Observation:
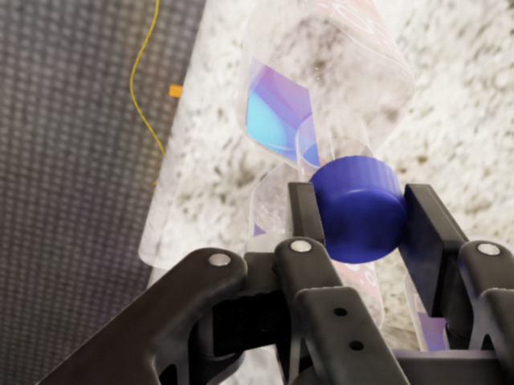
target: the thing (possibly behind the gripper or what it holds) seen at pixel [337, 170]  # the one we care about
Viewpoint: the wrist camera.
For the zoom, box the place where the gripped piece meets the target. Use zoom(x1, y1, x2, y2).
zoom(260, 90, 440, 270)
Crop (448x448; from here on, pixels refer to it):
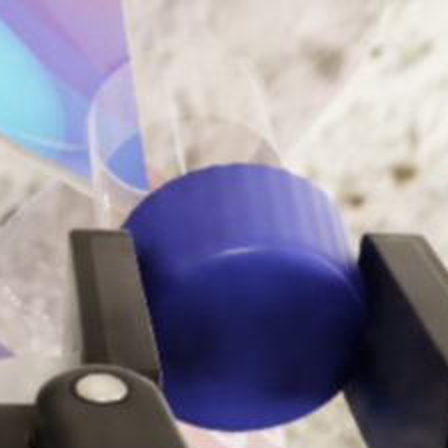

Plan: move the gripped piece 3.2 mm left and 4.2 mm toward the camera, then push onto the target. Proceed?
Yes. It's already straight, so go ahead.
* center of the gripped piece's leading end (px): (229, 264)
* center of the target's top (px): (191, 199)
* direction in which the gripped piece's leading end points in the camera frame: [0.01, -0.59, 0.81]
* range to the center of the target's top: 19.0 cm
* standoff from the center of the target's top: 10.4 mm
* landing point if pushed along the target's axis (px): (220, 220)
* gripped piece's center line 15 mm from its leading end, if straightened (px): (245, 334)
